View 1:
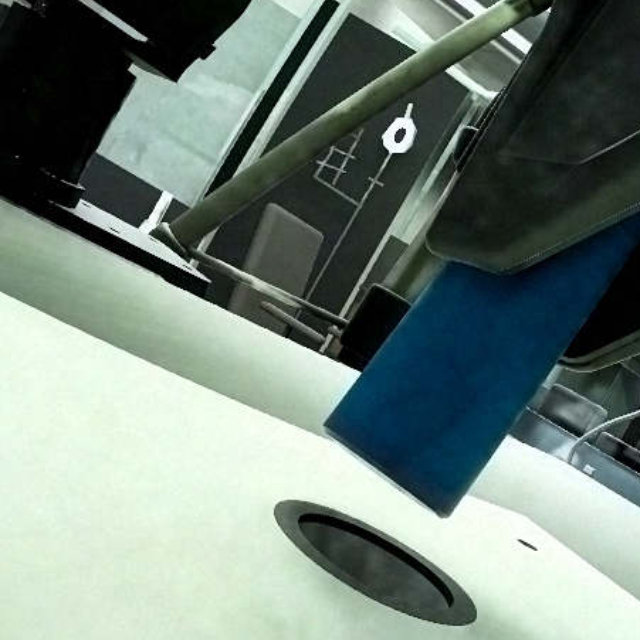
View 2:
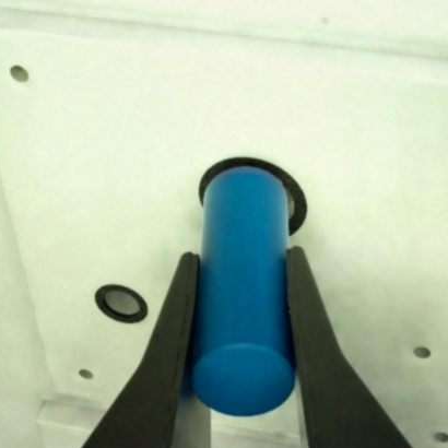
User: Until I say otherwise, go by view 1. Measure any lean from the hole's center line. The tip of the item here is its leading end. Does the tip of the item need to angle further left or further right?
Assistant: Further right
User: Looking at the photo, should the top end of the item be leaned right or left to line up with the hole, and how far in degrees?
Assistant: Left, 6.7°
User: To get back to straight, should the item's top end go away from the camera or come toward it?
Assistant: Toward
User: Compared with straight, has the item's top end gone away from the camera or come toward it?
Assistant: Away
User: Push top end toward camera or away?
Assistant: toward
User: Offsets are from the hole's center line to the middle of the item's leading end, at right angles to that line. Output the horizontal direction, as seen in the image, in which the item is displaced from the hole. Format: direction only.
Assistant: left
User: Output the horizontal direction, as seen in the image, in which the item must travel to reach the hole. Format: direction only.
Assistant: right
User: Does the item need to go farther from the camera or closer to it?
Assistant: Closer to the camera, by 5.0 mm.
